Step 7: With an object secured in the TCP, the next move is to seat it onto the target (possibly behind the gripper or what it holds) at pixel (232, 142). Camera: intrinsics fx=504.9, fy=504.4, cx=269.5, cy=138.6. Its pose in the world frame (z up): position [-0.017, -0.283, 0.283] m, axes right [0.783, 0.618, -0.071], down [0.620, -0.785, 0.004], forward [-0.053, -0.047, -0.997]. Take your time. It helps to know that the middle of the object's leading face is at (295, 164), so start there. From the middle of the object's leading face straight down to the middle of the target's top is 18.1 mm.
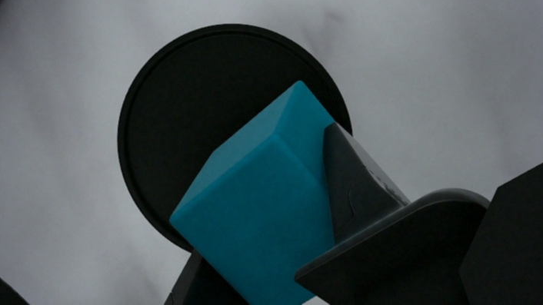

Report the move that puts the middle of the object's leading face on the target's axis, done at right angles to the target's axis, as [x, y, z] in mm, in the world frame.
[-22.9, -9.0, 0.0]
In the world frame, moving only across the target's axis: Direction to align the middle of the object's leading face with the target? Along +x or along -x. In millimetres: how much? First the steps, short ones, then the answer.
Move right ≈ -23.6 mm, along [0.79, 0.62, 0.00]
Move down in the image ≈ -7.1 mm, along [0.62, -0.79, 0.00]
x: -23.6 × 0.79 + -7.1 × 0.62 = -23.0 mm
So: 23.0 mm -x
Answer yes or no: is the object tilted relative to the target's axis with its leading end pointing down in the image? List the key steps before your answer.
Leading end at (295, 164)
30 mm back along its center line: (280, 215)
If it were straight, that would be at (293, 170)
The difference has a component of 46.5 px down in the image
At about 3.69 px/mm, that's 46.5 / 3.69 = 12.6 mm
Its back end leans asin(12.6 / 30) = 25° that way, so its leading end points up in the image
So: No
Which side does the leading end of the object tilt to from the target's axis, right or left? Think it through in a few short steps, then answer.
Leading end at (295, 164)
30 mm back along its center line: (280, 215)
If it were straight, that would be at (293, 170)
The difference has a component of 13.4 px left
At about 3.69 px/mm, that's 13.4 / 3.69 = 3.6 mm
Its back end leans asin(3.6 / 30) = 7° that way, so its leading end points right
So: Right
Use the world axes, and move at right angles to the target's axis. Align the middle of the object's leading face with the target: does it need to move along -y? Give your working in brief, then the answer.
Move right ≈ -23.6 mm, along [0.79, 0.62, 0.00]
Move down in the image ≈ -7.1 mm, along [0.62, -0.79, 0.00]
y: -23.6 × 0.62 + -7.1 × -0.79 = -9.0 mm
So: Yes
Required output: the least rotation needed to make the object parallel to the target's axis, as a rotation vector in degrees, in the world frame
[-24, -10, 0]
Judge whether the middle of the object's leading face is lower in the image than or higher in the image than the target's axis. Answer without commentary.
Lower
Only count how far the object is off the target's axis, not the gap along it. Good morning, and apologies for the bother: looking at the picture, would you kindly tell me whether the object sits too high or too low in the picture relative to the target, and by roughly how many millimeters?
Too low, by 7.1 mm
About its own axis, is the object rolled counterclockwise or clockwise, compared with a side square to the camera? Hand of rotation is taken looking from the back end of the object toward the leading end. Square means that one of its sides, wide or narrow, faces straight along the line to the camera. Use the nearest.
Clockwise
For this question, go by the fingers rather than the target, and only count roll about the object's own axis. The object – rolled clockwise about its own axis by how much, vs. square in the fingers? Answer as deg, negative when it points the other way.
2
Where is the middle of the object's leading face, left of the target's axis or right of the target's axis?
Right
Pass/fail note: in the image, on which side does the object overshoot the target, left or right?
Right
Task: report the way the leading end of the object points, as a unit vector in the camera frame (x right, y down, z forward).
[0.18, -0.42, 0.89]
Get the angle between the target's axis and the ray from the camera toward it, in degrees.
8
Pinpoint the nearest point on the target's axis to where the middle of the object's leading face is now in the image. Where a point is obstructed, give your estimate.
(224, 142)
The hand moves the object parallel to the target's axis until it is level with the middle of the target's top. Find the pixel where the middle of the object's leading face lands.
(296, 161)
